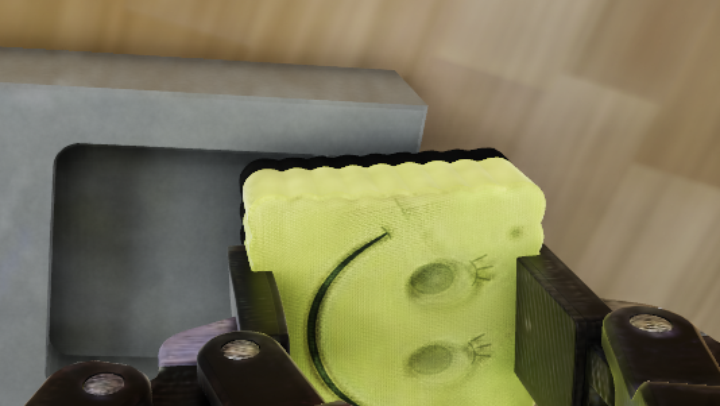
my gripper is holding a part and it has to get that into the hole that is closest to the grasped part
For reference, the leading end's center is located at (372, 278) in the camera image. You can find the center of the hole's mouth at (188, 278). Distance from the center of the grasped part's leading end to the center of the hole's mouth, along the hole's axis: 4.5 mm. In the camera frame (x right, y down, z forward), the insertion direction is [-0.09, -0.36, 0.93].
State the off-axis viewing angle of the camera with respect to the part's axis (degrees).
27 degrees
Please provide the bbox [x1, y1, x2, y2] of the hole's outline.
[44, 141, 344, 395]
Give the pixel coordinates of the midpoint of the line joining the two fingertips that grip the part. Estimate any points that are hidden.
(377, 283)
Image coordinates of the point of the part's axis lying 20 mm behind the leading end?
(396, 327)
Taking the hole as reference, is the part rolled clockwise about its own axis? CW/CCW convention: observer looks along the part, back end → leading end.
No
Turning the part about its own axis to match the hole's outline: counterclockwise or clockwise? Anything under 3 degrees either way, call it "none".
Clockwise
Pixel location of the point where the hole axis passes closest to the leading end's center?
(190, 290)
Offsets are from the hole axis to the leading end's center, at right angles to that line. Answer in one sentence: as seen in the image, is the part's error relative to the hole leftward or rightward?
Its error is rightward.
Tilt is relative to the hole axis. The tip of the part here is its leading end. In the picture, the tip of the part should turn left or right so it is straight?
left
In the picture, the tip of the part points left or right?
right
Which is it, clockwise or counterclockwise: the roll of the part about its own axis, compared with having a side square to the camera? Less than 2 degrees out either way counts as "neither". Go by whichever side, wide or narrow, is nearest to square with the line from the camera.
Clockwise
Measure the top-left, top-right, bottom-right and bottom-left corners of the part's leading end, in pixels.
(236, 158), (508, 144), (497, 389), (245, 402)
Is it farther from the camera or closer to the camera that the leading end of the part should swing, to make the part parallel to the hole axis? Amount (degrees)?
Closer, 7 degrees
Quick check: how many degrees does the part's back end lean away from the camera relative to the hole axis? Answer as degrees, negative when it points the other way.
-7
